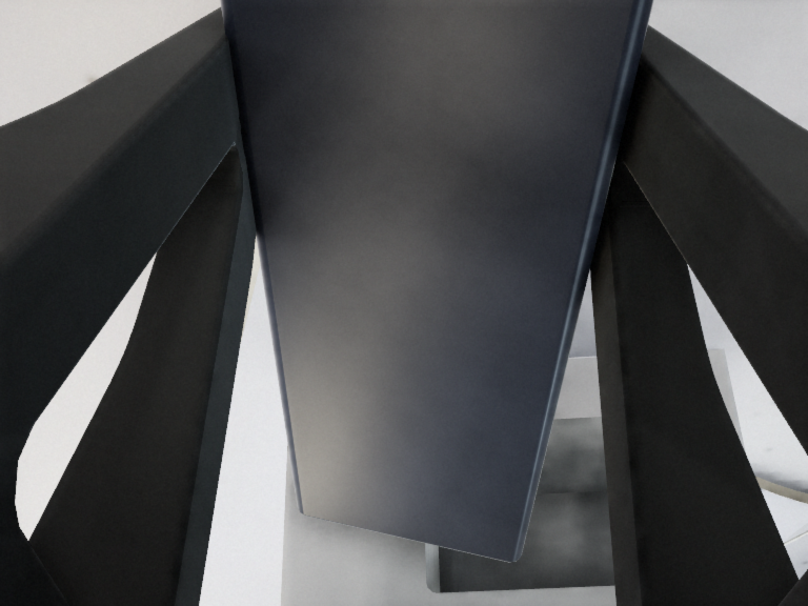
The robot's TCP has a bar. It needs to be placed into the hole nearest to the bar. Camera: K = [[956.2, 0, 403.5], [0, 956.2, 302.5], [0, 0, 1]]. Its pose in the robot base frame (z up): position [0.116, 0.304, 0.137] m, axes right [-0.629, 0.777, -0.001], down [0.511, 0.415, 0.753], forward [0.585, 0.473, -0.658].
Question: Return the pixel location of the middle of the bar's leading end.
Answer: (425, 465)
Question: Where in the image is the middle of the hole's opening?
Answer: (533, 501)
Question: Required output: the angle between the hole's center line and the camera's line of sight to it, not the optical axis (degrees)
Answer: 18 degrees
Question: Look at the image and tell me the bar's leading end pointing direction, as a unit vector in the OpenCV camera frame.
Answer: [-0.01, 0.65, 0.76]
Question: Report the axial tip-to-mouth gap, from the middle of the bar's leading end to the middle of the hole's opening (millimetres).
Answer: 6.2 mm
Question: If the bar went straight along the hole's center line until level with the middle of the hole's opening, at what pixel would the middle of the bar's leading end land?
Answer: (428, 478)
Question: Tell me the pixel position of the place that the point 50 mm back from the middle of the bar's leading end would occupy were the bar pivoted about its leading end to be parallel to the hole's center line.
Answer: (392, 313)
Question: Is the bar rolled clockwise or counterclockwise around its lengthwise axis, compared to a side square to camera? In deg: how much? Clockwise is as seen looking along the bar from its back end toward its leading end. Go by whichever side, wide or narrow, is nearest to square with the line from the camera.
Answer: clockwise, 10 degrees
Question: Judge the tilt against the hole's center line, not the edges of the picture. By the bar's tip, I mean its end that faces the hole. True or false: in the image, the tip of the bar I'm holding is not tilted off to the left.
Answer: False
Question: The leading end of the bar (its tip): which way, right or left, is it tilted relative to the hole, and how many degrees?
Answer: Left, 6°
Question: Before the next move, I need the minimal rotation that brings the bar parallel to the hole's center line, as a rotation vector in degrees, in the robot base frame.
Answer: [-7, 8, 6]
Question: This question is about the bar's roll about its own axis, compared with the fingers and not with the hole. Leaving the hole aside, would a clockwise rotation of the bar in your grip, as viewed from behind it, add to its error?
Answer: Yes
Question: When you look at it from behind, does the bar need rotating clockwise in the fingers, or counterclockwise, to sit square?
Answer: counterclockwise
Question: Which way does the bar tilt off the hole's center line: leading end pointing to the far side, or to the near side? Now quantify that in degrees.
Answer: near side, 11 degrees
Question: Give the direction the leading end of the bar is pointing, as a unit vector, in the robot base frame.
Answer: [0.78, 0.62, -0.02]
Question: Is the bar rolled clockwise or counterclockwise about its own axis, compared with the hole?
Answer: clockwise
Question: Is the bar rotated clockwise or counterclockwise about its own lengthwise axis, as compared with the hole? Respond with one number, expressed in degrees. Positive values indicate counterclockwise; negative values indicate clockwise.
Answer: -14
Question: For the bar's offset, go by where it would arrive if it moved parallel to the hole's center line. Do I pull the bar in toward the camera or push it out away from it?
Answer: Pull it in toward the camera, 4.8 mm.
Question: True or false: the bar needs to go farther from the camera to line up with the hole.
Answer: False
